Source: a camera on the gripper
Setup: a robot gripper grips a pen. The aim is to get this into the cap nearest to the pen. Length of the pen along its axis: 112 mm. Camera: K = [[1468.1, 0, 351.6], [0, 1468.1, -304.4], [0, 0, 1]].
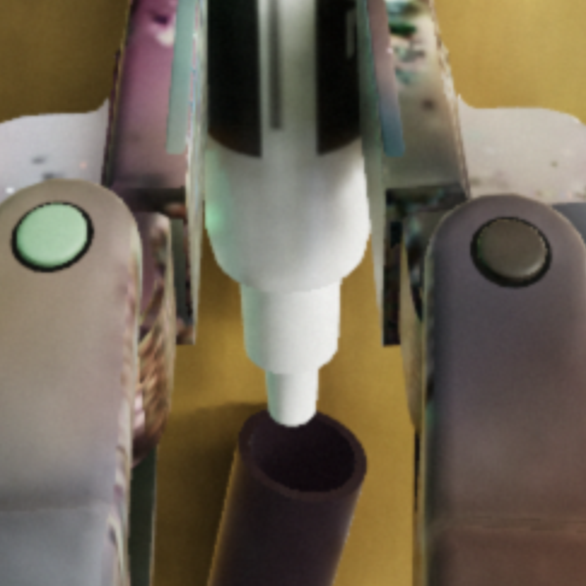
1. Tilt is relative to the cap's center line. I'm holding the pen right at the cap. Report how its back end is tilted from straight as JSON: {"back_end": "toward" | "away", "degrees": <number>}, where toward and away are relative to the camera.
{"back_end": "toward", "degrees": 5.9}
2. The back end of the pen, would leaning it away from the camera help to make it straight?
Yes
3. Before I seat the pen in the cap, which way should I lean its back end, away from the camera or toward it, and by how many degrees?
Away from the camera, by 5.9 degrees.
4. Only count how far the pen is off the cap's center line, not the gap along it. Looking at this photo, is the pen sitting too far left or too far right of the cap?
It's sitting too far left.
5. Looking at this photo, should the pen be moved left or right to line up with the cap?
It should be moved right.
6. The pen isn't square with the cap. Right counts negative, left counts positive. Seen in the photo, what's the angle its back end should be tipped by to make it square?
-12.2°
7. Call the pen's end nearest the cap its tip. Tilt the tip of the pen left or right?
Left
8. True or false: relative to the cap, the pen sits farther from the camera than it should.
False
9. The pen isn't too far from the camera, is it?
No, it isn't.
